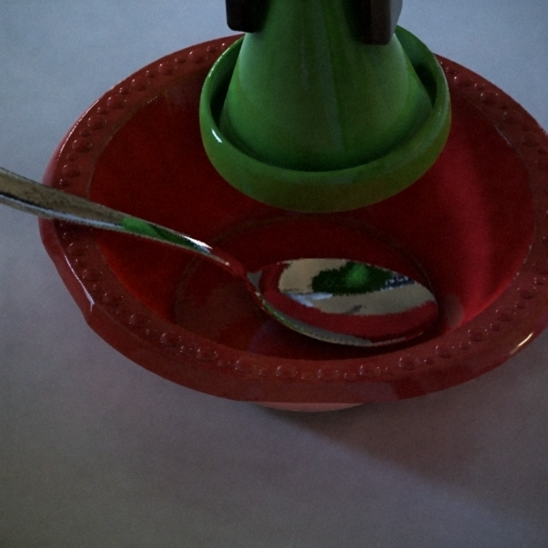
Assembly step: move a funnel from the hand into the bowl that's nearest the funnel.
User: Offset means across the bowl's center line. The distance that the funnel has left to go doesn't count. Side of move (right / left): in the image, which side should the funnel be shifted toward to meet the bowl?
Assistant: Left
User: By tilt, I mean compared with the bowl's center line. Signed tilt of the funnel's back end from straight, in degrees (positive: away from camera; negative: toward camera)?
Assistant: -5.1°
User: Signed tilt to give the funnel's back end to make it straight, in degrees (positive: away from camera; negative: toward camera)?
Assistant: +5.1°
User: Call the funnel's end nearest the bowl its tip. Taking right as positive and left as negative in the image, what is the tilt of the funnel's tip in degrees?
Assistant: 6.6°
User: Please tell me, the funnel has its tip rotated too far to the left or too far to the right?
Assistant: Too far to the right.
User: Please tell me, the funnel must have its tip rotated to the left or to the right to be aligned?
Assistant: To the left.
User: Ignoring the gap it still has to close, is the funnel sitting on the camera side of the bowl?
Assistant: No
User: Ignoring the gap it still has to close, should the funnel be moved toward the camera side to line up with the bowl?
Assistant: Yes
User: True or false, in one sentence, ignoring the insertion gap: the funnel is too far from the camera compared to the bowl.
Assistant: True, it is too far from the camera.
